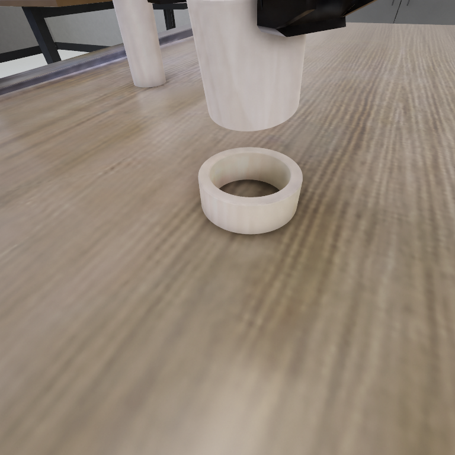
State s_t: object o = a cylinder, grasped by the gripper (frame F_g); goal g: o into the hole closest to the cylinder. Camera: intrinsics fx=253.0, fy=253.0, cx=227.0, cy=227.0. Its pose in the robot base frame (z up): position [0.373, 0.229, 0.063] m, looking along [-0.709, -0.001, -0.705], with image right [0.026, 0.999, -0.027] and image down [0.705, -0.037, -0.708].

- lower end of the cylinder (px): (252, 104)
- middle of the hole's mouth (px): (249, 171)
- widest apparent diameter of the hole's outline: 82 px
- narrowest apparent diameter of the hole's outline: 45 px
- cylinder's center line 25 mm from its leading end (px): (248, 4)
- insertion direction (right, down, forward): [0.03, 0.71, 0.71]
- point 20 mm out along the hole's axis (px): (251, 120)
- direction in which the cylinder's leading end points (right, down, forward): [0.12, 0.57, 0.82]
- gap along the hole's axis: 25 mm
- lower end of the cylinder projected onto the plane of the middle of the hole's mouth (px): (249, 172)
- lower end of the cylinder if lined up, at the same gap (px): (252, 103)
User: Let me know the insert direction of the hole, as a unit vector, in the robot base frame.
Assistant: [0.00, 0.00, -1.00]
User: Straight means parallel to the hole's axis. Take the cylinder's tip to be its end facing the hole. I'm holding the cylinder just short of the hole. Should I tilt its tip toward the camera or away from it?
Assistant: Toward the camera.
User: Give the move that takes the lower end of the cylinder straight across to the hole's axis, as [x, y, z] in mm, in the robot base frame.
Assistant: [-0.6, 0.0, 0.0]
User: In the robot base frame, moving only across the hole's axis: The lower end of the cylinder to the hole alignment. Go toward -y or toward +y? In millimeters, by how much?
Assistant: 0 mm
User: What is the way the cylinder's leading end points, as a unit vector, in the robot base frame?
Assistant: [-0.18, 0.10, -0.98]
